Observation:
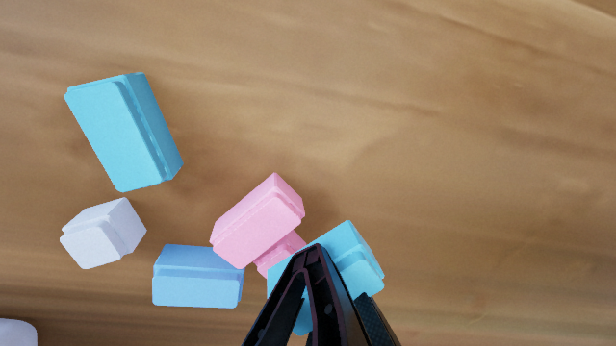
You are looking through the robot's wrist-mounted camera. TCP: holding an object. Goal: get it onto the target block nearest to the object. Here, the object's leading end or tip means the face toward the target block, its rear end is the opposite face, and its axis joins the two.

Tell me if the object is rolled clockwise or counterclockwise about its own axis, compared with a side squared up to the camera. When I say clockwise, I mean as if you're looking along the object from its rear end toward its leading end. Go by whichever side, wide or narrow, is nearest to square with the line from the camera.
counterclockwise
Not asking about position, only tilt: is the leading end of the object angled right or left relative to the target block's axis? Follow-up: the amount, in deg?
left, 1 degree
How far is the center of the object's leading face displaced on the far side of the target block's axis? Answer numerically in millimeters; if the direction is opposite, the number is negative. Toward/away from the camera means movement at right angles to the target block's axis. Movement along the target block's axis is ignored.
8.9
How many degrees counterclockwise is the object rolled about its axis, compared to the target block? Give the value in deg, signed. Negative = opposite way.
-7
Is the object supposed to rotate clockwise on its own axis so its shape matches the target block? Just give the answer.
no
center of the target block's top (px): (257, 235)
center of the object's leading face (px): (319, 259)
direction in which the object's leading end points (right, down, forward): [-0.14, -0.41, 0.90]
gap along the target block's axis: 9.5 mm
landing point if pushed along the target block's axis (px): (315, 245)
